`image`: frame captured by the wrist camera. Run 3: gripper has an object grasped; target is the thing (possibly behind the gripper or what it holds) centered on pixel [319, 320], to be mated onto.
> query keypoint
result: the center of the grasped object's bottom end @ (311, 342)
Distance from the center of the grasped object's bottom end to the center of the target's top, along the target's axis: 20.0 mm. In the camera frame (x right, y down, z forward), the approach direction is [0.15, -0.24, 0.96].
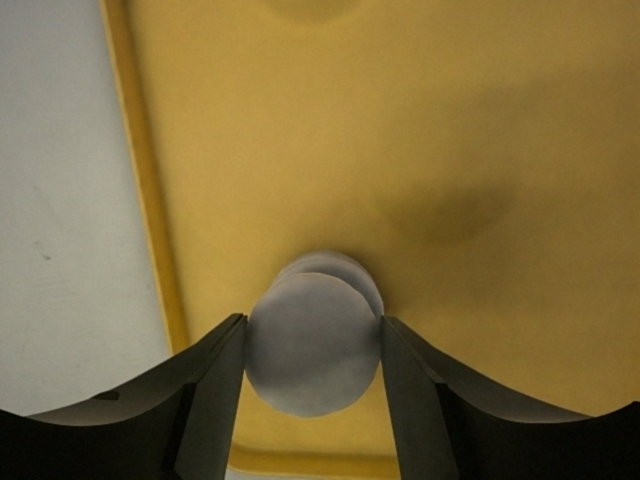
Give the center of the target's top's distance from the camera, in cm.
17.4 cm
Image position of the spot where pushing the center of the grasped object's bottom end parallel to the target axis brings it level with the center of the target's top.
(319, 320)
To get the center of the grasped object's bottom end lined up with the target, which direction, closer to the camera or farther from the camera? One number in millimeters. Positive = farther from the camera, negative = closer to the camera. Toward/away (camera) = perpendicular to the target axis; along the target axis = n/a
+0.4
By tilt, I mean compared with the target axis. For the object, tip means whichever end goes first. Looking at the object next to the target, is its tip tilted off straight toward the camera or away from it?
Its tip is tilted off away from the camera.
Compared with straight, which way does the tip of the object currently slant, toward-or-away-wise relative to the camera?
Away from the camera
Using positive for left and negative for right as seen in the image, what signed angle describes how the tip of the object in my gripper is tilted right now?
8°
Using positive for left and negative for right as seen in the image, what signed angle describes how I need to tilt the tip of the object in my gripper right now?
-8°
